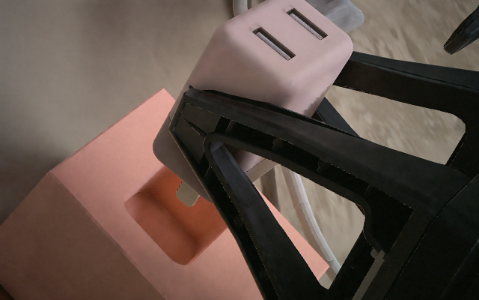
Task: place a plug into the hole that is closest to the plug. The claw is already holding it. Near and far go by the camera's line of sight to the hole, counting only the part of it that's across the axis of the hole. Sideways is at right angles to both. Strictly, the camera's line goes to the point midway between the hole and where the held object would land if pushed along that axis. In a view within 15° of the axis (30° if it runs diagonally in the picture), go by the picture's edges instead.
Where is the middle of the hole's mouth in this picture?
(186, 203)

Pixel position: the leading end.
(194, 193)

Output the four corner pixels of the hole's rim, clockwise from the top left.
(116, 200), (189, 140), (250, 205), (182, 271)

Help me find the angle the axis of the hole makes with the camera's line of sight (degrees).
48°

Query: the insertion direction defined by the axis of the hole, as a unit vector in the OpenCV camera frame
[-0.56, 0.54, 0.63]

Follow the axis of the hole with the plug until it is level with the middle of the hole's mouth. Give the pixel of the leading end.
(152, 234)

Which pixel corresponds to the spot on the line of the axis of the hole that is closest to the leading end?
(228, 162)

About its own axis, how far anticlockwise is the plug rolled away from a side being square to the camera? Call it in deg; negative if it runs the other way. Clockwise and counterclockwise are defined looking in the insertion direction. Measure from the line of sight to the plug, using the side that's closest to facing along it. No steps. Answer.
-15

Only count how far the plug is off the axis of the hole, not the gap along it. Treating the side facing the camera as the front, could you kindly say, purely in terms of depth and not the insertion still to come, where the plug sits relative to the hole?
In front of it

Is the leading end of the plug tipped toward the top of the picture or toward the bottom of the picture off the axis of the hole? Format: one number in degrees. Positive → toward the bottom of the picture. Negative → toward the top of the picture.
12

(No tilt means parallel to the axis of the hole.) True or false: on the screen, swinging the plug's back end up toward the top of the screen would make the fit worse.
True

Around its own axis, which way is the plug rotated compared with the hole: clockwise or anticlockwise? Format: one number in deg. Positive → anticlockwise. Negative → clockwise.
-4

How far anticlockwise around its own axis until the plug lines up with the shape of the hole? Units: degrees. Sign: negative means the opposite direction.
4
